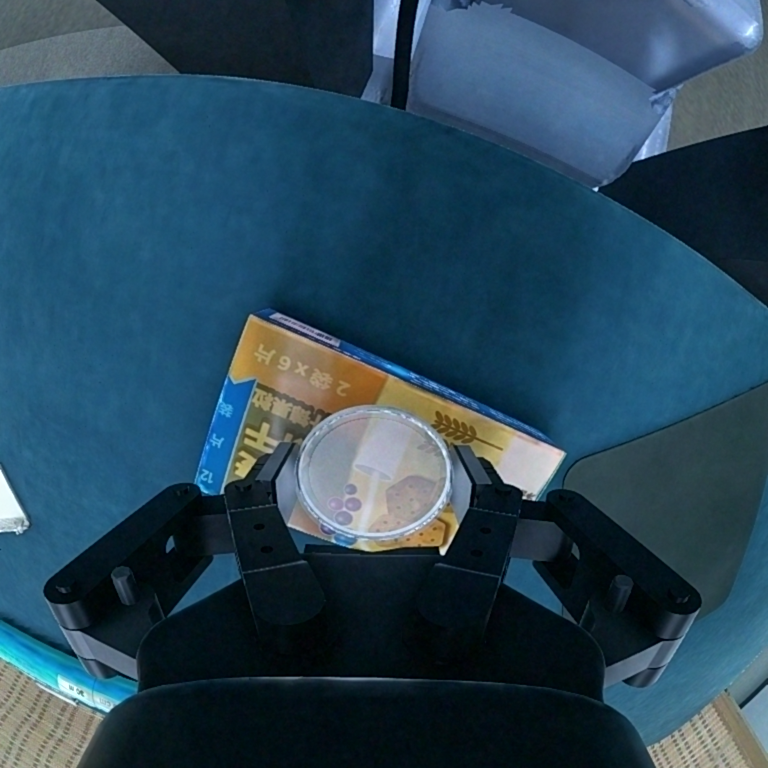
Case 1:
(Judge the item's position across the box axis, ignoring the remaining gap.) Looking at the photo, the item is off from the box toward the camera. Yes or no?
Yes

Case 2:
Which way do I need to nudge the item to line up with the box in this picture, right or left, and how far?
Right, 1.3 mm

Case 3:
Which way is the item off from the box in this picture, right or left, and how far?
Left, 1.3 mm

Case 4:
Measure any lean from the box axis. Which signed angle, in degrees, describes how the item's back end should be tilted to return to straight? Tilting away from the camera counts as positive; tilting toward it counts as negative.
-2°

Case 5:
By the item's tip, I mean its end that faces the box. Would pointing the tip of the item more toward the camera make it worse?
Yes

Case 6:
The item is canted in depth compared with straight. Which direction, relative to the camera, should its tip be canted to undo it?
Away from the camera
